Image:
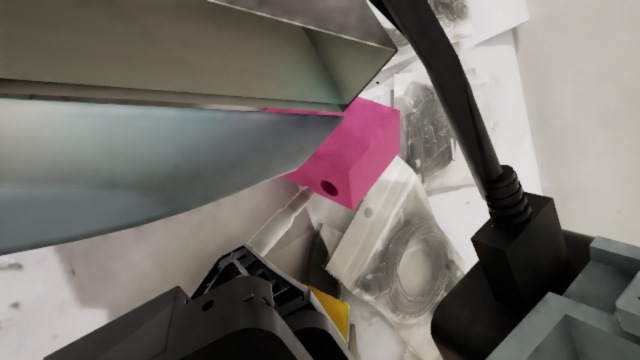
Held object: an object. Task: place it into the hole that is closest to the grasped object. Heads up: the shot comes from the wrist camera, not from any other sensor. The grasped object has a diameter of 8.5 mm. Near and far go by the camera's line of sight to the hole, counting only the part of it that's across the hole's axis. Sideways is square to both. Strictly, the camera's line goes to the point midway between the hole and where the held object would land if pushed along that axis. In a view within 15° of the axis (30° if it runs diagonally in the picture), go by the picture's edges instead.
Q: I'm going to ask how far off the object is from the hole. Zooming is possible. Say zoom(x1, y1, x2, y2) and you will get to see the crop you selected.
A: zoom(260, 170, 360, 270)
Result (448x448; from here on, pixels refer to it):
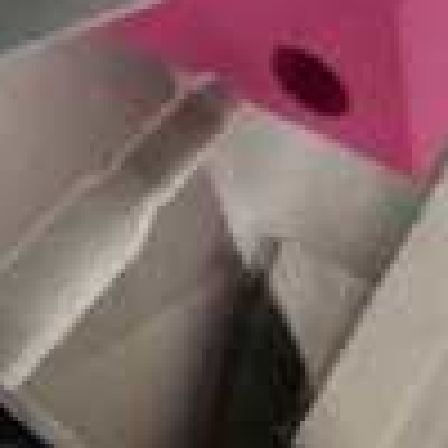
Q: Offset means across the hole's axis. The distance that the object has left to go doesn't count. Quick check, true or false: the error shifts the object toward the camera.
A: False
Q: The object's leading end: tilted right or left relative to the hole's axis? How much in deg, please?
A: Right, 1°
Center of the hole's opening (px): (309, 82)
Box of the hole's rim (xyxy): [270, 46, 350, 118]
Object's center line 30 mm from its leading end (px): (29, 302)
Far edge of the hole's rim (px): (294, 99)
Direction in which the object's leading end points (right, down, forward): [0.58, -0.64, 0.50]
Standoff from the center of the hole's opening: 3 mm
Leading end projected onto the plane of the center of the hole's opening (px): (237, 75)
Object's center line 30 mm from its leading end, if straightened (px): (32, 308)
